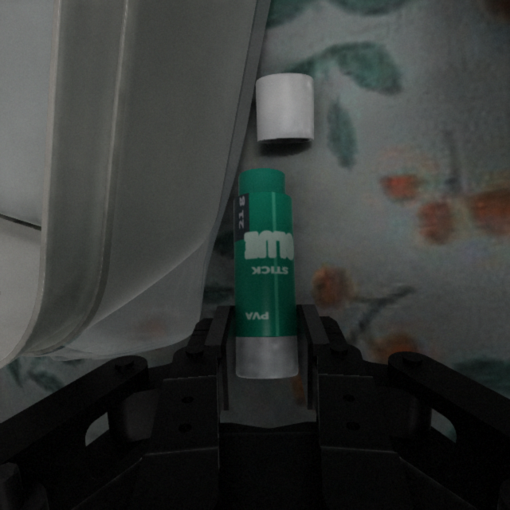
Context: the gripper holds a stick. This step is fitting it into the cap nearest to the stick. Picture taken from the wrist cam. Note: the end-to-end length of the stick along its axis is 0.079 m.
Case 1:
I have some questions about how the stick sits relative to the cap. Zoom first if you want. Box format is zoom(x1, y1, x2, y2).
zoom(140, 100, 380, 340)
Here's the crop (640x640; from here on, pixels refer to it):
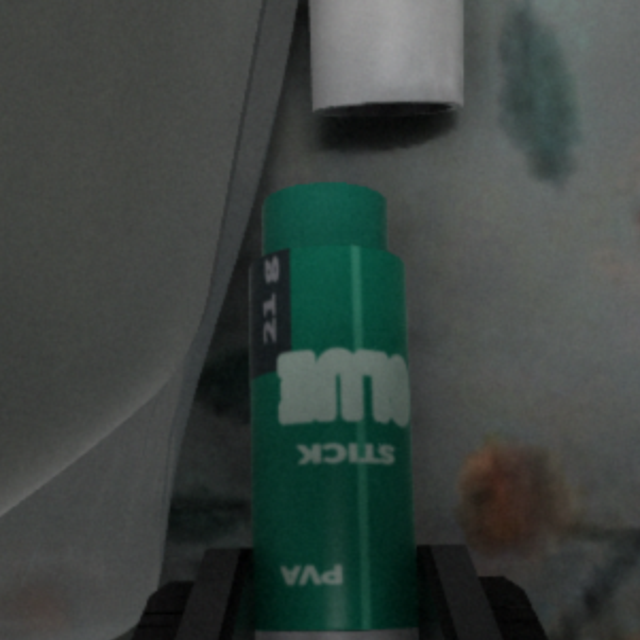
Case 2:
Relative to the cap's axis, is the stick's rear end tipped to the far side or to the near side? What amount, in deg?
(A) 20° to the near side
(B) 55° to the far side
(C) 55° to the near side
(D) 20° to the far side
A
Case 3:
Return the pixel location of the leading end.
(324, 205)
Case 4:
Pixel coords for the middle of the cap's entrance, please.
(387, 109)
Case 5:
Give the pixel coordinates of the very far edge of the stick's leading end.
(327, 226)
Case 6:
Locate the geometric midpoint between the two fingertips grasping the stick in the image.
(336, 628)
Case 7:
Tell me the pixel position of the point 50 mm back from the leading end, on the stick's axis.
(332, 527)
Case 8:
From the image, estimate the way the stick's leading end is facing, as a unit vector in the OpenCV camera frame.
[-0.02, -0.99, 0.17]
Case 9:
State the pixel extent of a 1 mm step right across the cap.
6.2
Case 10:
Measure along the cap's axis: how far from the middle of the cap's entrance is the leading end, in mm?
14.9 mm
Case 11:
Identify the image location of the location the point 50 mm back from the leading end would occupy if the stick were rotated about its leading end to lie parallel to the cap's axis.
(333, 515)
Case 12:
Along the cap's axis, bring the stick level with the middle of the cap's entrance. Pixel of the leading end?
(321, 106)
